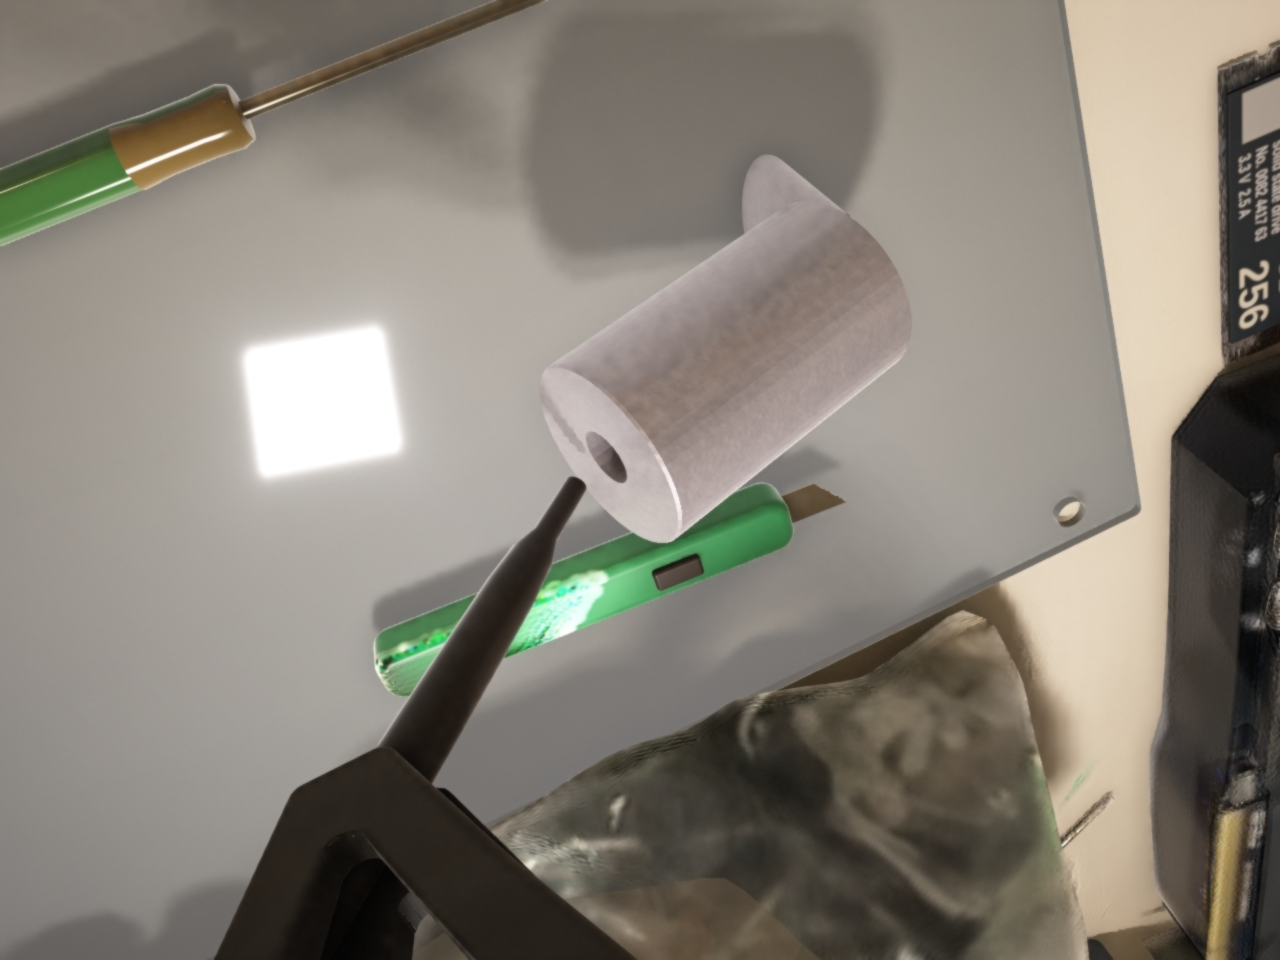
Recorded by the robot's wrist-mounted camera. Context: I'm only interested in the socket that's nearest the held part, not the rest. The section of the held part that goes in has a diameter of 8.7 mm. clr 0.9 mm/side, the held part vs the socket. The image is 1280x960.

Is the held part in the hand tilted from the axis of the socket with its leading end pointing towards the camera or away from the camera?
away
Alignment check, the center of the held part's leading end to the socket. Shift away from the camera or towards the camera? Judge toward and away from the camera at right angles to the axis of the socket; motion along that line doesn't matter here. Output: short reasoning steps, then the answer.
Leading end at x=576, y=485, socket at x=606, y=457
Gap along the axis ≈ 5.5 mm
Pushed straight in, it lands at x=600, y=467
Its miss has a component of 10.9 px away from the camera
Scale that way ≈ 2.07 px/mm
Offset = 10.9 / 2.07 = 5.3 mm
=> towards
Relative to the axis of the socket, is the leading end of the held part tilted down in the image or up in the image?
up
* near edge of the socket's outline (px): x=615, y=450
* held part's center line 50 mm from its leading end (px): x=435, y=713
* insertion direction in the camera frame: [0.74, -0.56, 0.37]
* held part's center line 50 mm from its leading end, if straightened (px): x=333, y=664
